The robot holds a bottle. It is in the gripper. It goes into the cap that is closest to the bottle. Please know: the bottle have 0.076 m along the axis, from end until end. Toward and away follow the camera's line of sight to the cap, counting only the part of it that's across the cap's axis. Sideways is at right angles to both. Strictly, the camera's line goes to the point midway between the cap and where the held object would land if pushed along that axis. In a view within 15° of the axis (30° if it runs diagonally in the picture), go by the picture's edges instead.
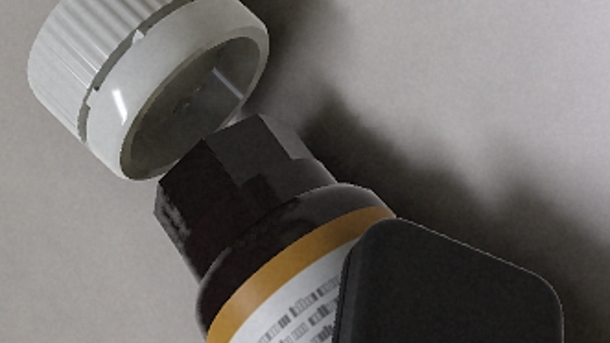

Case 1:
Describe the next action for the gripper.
Tilt the bottle's back end 10° toward the top of the picture and 5° away from the viewer, pivoting on its leading end. Shift the bottle 3 mm toward the top of the picture and 7 mm toward the viewer. Then guide it straight in.
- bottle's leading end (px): (220, 166)
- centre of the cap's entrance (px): (197, 104)
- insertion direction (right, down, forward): [-0.73, -0.63, 0.26]
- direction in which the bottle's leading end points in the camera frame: [-0.59, -0.72, 0.36]
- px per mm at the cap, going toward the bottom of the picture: 9.3
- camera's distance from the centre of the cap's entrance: 13.1 cm
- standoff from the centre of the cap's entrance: 4 mm
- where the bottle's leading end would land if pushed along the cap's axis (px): (194, 141)
